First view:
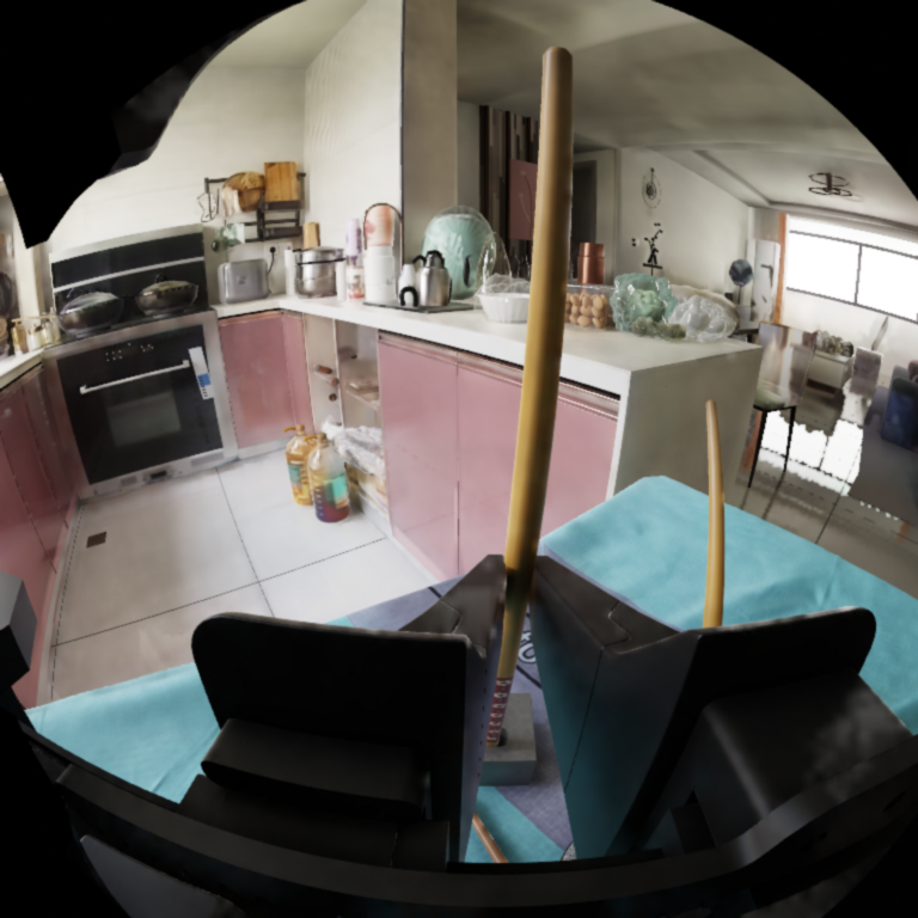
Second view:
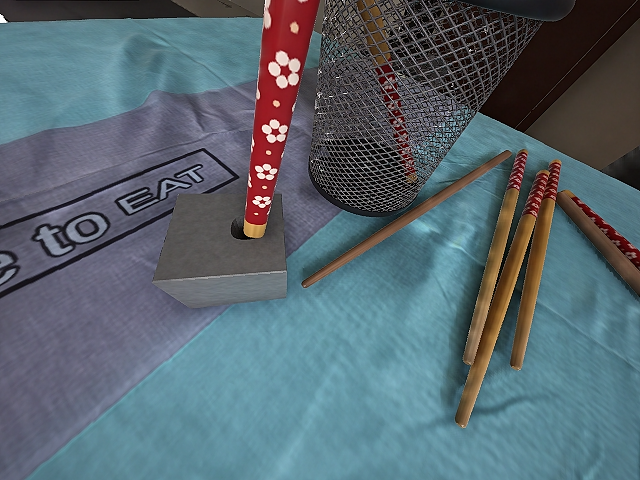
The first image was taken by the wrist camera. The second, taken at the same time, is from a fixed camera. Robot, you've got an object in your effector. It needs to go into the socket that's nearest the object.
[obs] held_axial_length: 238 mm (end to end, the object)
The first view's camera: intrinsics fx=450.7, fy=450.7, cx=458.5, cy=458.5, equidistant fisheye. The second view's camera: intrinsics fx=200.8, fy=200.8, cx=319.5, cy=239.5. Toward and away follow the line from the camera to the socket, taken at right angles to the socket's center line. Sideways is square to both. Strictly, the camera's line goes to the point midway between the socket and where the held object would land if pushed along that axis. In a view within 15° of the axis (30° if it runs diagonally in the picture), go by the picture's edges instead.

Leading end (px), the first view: (490, 740)
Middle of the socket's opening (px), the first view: (496, 736)
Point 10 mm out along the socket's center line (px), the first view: (497, 726)
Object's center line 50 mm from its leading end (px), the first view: (497, 704)
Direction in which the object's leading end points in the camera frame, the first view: [0.01, 0.79, 0.61]
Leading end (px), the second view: (254, 231)
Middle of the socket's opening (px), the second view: (246, 227)
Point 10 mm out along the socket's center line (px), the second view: (242, 210)
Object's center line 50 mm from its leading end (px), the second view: (279, 81)
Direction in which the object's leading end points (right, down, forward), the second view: [-0.35, 0.53, 0.77]
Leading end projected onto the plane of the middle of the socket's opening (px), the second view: (254, 233)
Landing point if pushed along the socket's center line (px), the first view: (490, 741)

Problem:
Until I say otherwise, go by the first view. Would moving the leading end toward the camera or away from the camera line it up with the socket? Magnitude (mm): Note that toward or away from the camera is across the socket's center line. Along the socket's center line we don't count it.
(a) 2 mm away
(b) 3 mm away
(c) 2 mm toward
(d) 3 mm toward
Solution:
b

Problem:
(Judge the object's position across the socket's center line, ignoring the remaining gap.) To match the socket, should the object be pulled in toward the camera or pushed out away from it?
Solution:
Pushed out

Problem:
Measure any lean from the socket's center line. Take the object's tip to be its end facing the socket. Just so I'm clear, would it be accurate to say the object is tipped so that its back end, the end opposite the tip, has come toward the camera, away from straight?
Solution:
Yes

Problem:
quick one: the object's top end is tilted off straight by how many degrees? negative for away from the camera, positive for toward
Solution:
+12°

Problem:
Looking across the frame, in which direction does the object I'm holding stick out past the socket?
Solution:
To the left.

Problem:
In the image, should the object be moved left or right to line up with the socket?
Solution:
Right
